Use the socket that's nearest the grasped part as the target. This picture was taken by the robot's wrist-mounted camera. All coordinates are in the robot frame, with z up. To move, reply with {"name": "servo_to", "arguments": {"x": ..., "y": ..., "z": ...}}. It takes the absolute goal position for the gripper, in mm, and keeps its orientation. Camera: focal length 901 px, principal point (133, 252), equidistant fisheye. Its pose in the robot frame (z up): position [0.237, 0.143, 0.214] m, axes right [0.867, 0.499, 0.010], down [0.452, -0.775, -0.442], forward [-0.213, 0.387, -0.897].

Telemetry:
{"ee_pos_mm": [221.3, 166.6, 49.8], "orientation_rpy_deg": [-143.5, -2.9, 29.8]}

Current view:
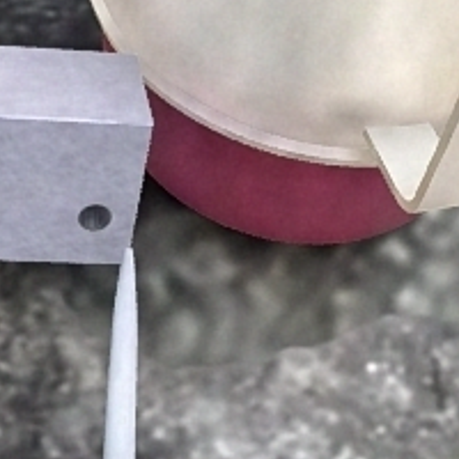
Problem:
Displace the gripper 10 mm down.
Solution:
{"name": "servo_to", "arguments": {"x": 221.3, "y": 166.6, "z": 39.8}}
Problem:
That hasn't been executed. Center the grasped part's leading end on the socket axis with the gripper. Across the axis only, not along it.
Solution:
{"name": "servo_to", "arguments": {"x": 215.0, "y": 163.4, "z": 52.8}}
